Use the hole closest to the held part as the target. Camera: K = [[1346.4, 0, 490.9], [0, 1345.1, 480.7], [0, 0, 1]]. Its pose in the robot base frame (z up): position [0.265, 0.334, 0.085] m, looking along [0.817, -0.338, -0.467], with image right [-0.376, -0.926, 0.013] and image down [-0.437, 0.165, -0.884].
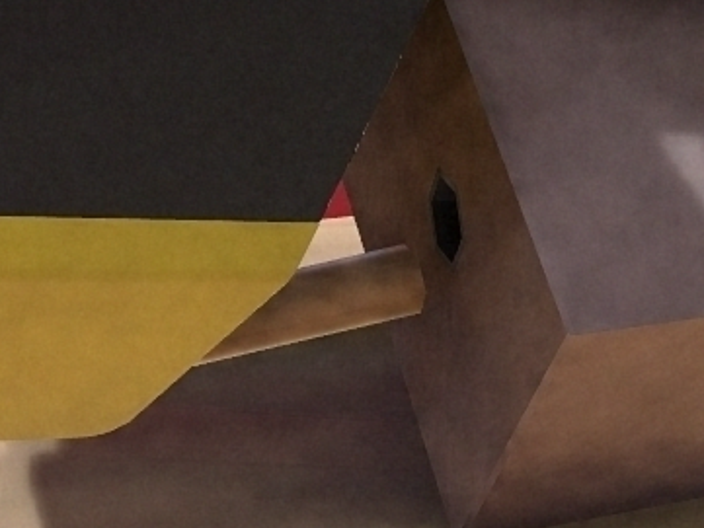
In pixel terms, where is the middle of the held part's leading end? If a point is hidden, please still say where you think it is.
(412, 278)
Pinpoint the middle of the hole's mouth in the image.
(446, 219)
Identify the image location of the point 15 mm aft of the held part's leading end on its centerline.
(284, 308)
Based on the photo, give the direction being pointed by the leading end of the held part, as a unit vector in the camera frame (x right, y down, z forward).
[0.90, -0.27, 0.35]
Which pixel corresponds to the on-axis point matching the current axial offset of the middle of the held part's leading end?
(404, 224)
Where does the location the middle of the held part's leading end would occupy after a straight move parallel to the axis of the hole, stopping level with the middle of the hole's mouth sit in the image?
(453, 273)
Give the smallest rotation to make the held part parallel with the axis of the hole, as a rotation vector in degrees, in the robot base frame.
[5, 0, -4]
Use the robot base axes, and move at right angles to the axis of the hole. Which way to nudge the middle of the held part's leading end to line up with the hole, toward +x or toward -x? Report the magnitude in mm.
+x, 2.3 mm
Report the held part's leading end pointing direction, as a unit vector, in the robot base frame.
[0.06, -0.99, 0.08]
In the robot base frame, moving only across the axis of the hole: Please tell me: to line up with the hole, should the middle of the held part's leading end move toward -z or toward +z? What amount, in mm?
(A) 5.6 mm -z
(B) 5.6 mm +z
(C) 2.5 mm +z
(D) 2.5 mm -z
B
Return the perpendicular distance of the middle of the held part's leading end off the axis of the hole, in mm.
6.0 mm
